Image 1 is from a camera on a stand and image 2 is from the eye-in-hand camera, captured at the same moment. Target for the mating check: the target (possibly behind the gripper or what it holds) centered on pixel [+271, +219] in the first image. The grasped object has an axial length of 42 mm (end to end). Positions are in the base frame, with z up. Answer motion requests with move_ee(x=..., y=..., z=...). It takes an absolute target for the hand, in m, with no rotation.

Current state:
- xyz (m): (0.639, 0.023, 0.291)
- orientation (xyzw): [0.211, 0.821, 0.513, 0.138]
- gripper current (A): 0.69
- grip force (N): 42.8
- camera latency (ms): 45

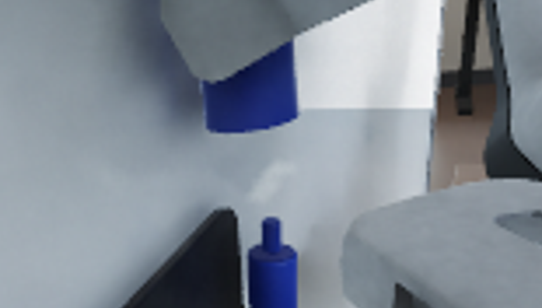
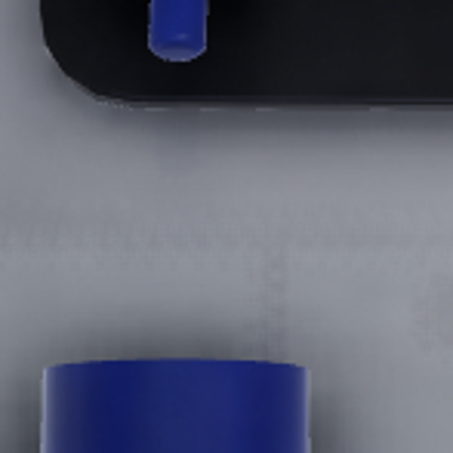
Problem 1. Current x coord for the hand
0.639
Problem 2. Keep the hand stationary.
move_ee(x=0.639, y=0.023, z=0.291)
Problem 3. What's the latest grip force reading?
42.8 N
